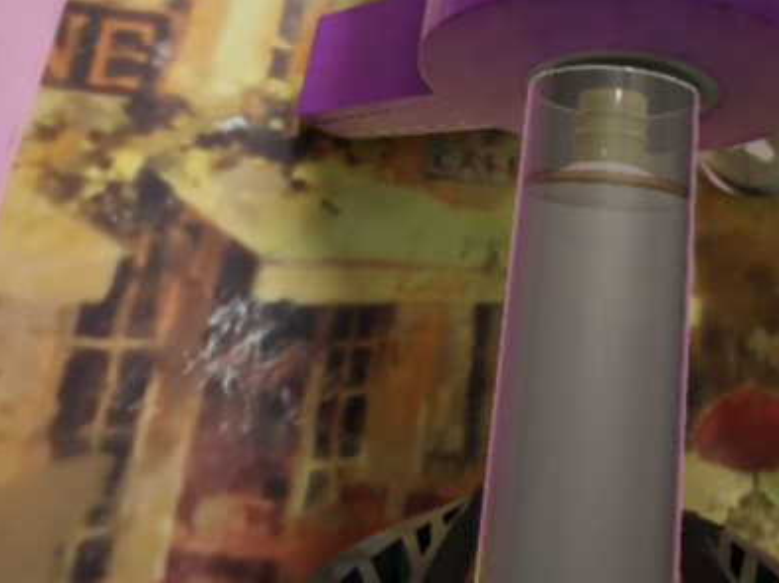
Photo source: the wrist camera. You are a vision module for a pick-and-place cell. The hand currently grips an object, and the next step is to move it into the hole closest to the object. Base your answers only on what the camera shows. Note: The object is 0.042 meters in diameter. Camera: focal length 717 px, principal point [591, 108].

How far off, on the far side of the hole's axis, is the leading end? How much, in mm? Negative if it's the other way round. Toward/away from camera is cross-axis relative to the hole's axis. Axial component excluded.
-5
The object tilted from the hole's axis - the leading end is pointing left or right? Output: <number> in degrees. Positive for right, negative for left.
0
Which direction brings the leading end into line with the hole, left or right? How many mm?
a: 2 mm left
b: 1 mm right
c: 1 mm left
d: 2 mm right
d
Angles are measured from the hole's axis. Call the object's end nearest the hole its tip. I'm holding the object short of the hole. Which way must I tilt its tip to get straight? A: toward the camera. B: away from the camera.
B
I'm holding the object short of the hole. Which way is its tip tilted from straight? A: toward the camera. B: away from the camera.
A
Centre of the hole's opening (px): [621, 92]
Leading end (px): [613, 94]
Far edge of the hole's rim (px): [619, 121]
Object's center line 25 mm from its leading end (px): [605, 193]
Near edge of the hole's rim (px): [624, 57]
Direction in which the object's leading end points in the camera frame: [0.08, -0.96, 0.27]
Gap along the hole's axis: 3 mm
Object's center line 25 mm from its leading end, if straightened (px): [606, 191]
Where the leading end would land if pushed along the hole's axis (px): [614, 84]
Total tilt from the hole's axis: 5°
